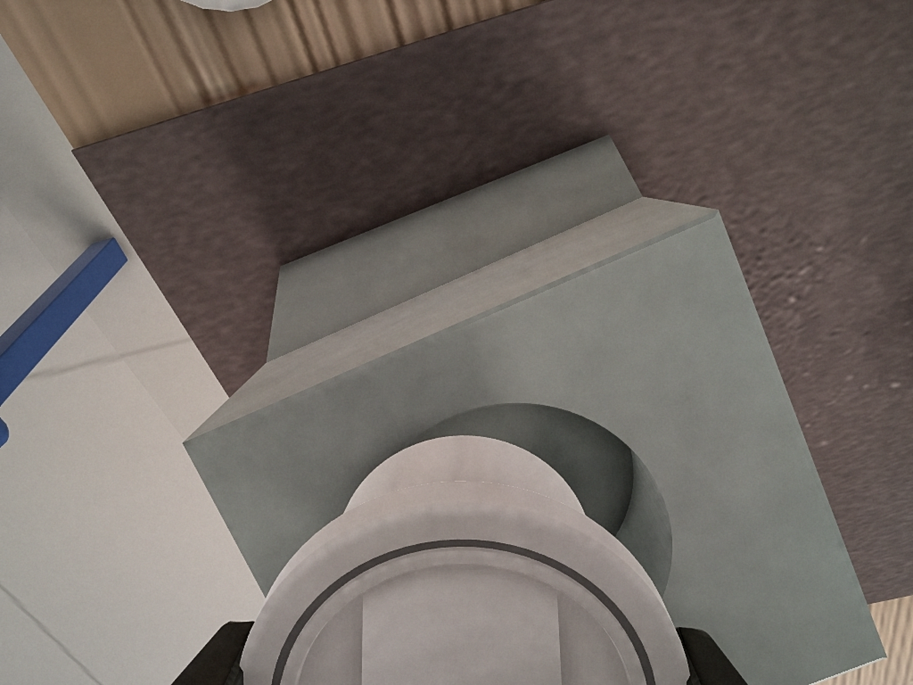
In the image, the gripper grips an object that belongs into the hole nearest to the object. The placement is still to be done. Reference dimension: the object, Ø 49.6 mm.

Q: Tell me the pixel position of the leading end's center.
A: (464, 556)

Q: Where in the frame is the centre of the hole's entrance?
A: (515, 553)

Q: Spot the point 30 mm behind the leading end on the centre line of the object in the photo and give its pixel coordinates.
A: (463, 673)

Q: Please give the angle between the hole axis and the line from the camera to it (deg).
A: 26.5°

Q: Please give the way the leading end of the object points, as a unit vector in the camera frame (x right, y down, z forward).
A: [0.01, -0.21, 0.98]

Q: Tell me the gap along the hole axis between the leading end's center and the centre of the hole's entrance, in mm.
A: 16.9 mm

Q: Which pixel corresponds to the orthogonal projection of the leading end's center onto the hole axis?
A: (521, 603)

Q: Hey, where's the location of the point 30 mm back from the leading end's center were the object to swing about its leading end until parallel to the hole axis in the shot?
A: (461, 674)

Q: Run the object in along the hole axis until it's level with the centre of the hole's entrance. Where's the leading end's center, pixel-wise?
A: (464, 511)

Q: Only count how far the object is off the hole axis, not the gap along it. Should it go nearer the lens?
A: No

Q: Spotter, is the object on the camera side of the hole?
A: Yes

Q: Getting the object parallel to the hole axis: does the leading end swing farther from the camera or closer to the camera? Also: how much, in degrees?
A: Closer, 0.1°
